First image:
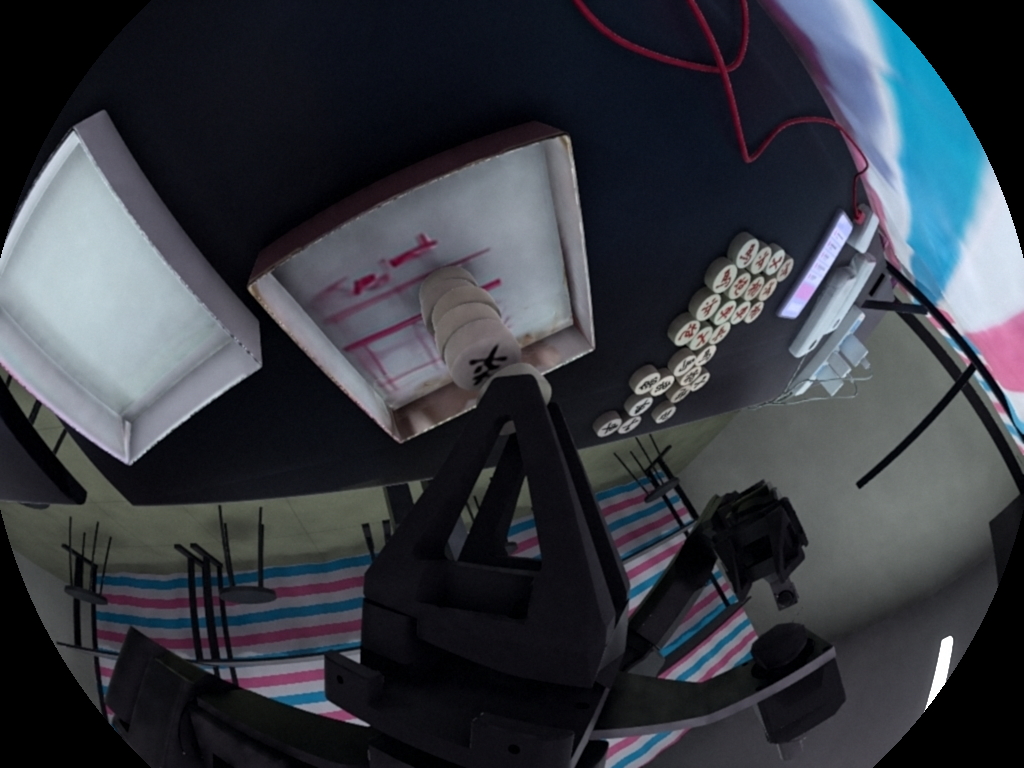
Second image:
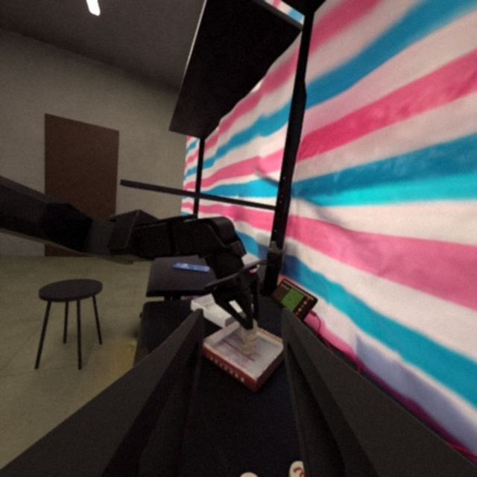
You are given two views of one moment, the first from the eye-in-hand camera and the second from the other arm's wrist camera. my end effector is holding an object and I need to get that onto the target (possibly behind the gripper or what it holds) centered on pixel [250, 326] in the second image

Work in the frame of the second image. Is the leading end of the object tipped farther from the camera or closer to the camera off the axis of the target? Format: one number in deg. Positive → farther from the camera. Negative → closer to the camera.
7
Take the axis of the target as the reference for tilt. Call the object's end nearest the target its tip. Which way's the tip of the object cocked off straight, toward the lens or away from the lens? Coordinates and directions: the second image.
Away
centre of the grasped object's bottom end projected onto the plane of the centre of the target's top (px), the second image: (248, 329)
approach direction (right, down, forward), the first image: [-0.37, -0.72, 0.59]
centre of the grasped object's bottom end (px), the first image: (506, 390)
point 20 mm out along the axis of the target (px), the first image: (508, 409)
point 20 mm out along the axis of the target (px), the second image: (252, 316)
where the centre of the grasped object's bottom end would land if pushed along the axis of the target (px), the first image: (501, 380)
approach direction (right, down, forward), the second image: [-0.12, 0.98, 0.13]
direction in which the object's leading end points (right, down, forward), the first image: [-0.54, -0.64, 0.54]
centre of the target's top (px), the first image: (487, 366)
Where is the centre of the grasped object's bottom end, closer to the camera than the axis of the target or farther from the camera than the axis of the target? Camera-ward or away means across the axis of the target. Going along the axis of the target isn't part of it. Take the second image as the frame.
closer
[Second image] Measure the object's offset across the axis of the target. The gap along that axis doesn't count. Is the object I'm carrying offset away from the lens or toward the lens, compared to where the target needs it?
It's offset toward the lens.
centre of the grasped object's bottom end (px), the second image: (248, 326)
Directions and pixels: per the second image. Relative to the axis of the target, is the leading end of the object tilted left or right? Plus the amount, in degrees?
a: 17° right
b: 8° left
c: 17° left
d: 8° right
b
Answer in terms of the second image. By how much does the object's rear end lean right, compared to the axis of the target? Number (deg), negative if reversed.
8
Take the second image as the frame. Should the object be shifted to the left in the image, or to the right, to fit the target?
It should be shifted to the right.
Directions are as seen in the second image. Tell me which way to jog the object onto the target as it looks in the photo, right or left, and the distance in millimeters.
Right, 3.3 millimeters
